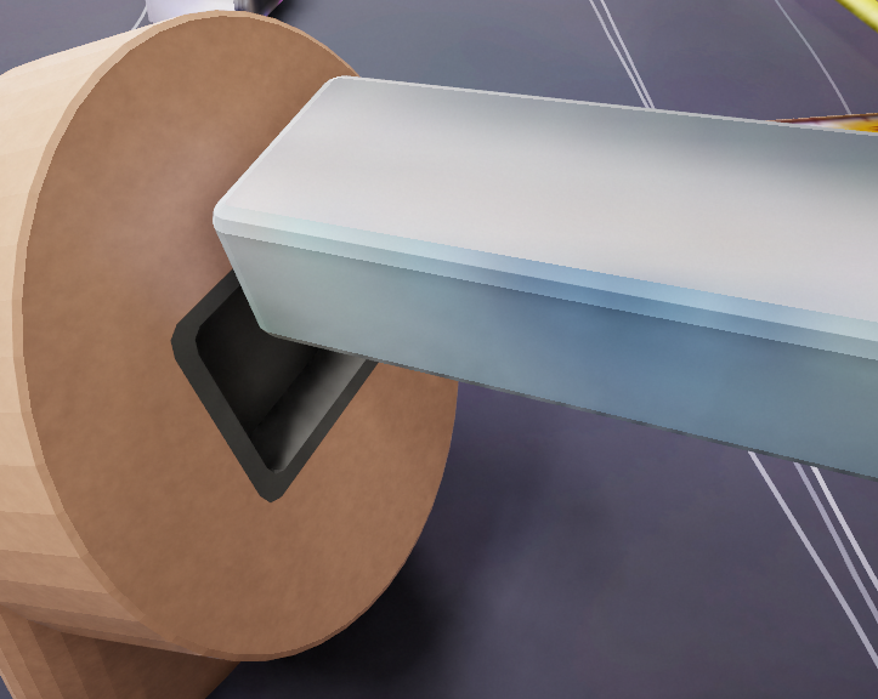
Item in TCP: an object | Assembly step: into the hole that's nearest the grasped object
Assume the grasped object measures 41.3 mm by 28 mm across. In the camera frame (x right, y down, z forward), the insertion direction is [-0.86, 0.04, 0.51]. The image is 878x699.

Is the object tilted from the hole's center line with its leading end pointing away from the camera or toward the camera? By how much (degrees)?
Toward, 5°
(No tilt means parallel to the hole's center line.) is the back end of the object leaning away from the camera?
yes
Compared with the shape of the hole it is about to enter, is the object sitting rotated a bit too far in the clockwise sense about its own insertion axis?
No
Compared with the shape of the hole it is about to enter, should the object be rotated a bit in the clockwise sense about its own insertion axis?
Yes
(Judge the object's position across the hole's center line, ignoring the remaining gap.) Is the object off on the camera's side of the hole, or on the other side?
the camera's side
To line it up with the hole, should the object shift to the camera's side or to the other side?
the other side
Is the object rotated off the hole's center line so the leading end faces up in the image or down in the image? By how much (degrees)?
Up, 15°
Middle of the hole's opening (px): x=300, y=334
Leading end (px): x=292, y=201
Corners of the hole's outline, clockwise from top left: x=323, y=199, x=386, y=332, x=275, y=482, x=188, y=337
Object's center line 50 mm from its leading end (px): x=561, y=247
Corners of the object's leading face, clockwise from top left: x=327, y=72, x=364, y=192, x=256, y=333, x=201, y=213
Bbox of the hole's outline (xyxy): [188, 199, 386, 482]
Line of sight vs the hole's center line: 50°
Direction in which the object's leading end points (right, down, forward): [-0.90, -0.20, 0.39]
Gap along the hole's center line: 11.7 mm
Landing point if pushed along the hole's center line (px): x=242, y=209
